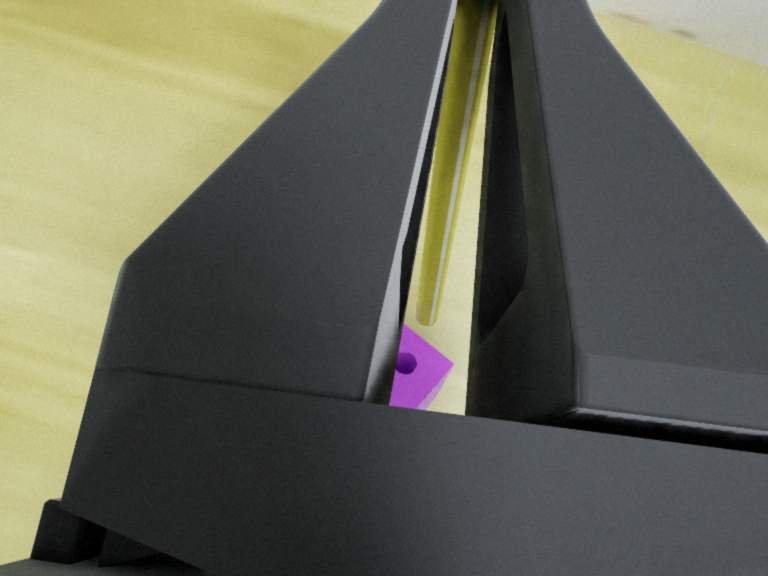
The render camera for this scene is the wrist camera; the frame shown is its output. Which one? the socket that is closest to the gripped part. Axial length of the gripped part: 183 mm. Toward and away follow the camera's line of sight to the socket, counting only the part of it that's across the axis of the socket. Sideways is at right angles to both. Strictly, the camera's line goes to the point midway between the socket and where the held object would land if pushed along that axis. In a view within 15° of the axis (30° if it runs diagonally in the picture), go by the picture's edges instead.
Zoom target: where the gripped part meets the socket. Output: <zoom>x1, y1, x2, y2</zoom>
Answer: <zoom>340, 240, 490, 390</zoom>
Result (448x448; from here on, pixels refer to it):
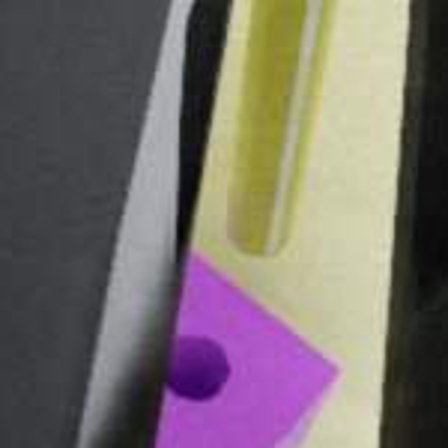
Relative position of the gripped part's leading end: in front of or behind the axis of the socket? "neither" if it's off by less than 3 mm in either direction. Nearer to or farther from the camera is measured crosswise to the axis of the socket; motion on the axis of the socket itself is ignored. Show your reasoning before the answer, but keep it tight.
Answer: Leading end at x=259, y=226, socket at x=193, y=367
Gap along the axis ≈ 27.3 mm
Pushed straight in, it lands at x=216, y=335
Its miss has a component of 37.5 px away from the viewer
Scale that way ≈ 7.42 px/mm
Offset = 37.5 / 7.42 = 5.1 mm
Answer: Behind
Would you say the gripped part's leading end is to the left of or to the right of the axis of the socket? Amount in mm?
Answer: Right, 1.1 mm
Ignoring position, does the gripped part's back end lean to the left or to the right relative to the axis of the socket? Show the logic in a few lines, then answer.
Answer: Leading end at x=259, y=226
30 mm back along its center line: x=282, y=84
If it were straight, that would be at x=320, y=73
The difference has a component of 32.1 px to the left
At about 10.58 px/mm, that's 32.1 / 10.58 = 3.0 mm
Its back end leans asin(3.0 / 30) = 6° that way, so its leading end points to the right
Answer: Left
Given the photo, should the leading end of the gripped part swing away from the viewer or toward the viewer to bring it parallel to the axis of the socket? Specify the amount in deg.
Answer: Toward, 5°
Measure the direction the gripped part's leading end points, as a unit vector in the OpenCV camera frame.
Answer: [-0.01, 0.49, 0.87]
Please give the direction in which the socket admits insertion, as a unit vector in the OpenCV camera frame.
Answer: [-0.14, 0.52, 0.84]
